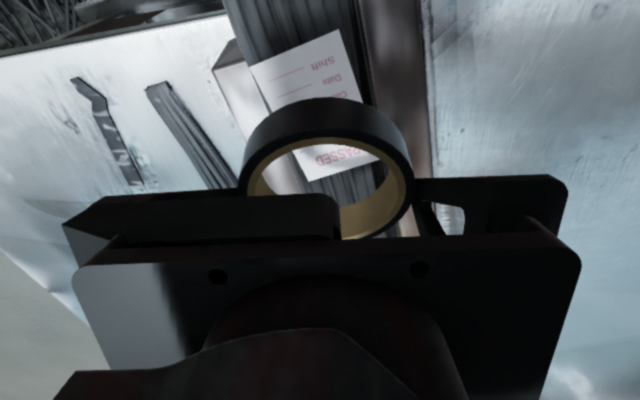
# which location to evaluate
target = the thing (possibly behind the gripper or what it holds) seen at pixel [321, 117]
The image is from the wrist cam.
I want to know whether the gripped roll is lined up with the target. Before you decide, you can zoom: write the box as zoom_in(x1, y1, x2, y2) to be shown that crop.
zoom_in(110, 0, 480, 370)
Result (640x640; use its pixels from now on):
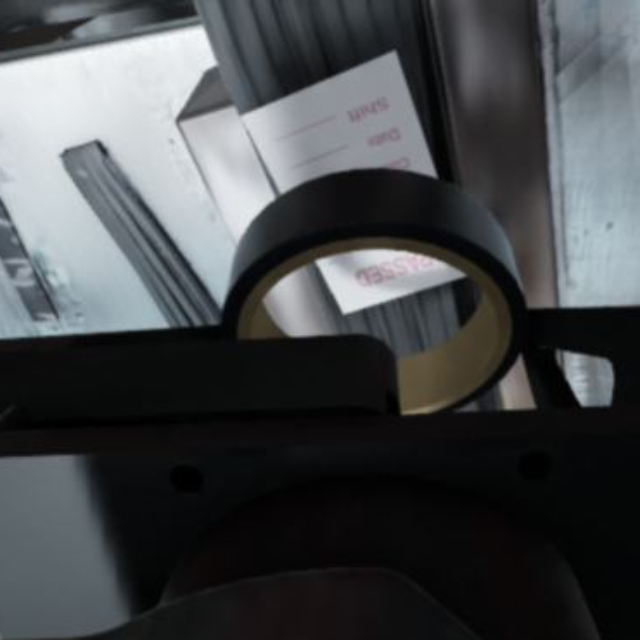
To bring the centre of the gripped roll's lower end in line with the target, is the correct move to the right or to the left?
left
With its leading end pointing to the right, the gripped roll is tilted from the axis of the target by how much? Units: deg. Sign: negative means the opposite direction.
-1
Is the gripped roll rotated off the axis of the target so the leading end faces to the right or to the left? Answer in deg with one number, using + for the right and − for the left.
-1
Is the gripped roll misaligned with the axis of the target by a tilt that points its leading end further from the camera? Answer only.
no
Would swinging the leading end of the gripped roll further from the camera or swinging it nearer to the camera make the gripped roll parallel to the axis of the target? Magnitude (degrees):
further, 9 deg
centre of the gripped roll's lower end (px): [372, 290]
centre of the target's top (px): [365, 203]
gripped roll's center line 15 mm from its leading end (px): [373, 326]
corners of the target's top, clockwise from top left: [238, 116], [396, 49], [470, 275], [343, 316]
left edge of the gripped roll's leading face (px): [233, 291]
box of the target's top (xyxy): [238, 49, 470, 316]
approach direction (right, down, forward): [0.01, -0.64, 0.77]
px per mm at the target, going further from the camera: 2.5
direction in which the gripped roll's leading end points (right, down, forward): [-0.01, -0.75, 0.66]
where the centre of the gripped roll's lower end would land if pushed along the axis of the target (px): [372, 208]
